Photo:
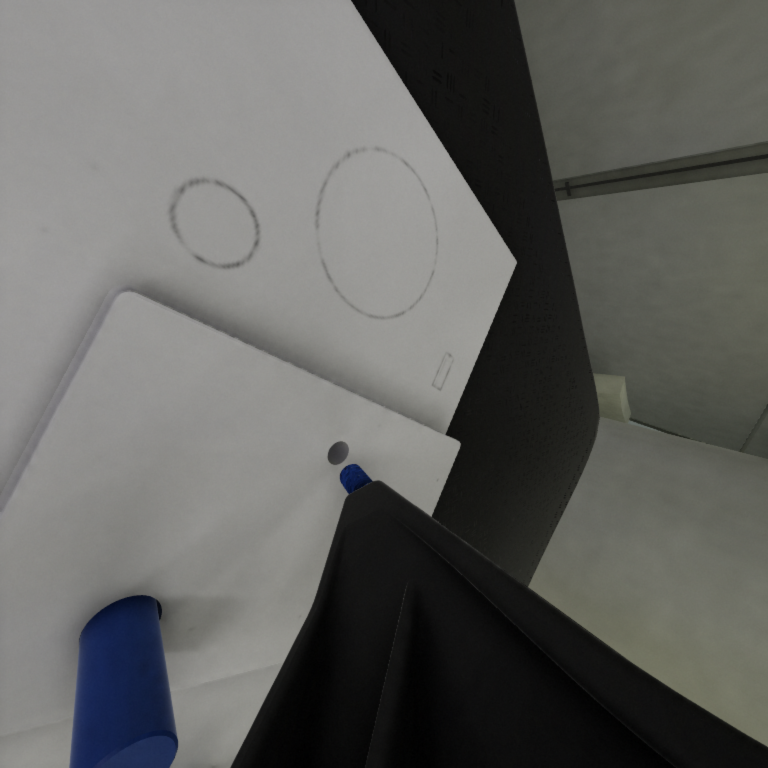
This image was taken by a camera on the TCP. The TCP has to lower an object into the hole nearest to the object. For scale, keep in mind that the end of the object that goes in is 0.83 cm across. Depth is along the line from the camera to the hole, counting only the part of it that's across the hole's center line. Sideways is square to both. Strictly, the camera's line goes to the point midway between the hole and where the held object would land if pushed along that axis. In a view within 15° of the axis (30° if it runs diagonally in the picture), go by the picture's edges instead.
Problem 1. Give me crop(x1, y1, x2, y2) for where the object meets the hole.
crop(300, 410, 400, 510)
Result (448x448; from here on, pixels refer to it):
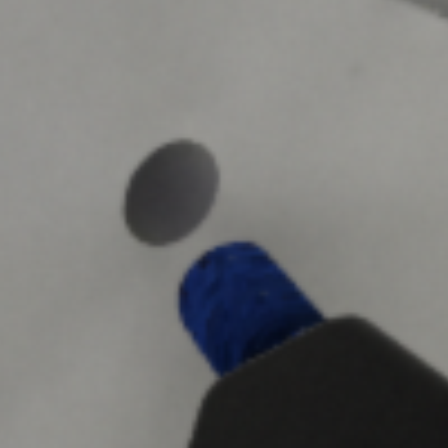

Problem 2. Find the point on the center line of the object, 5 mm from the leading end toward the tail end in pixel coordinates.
(248, 317)

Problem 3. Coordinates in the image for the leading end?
(227, 290)

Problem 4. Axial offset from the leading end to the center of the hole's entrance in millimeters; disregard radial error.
11.6 mm

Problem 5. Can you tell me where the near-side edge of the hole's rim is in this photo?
(139, 168)

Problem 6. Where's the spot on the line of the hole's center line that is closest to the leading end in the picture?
(254, 250)

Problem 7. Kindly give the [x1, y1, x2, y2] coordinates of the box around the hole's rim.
[126, 141, 218, 245]

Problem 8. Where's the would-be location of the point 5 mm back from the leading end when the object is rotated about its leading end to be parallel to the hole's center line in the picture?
(265, 319)

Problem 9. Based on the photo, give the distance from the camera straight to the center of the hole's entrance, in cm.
12.3 cm

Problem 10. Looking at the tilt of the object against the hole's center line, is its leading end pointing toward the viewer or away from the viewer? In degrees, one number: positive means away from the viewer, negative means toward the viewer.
16

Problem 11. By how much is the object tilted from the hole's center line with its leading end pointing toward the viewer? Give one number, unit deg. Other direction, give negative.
-16

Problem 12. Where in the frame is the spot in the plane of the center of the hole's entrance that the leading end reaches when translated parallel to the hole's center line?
(148, 230)

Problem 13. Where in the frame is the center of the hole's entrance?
(173, 193)
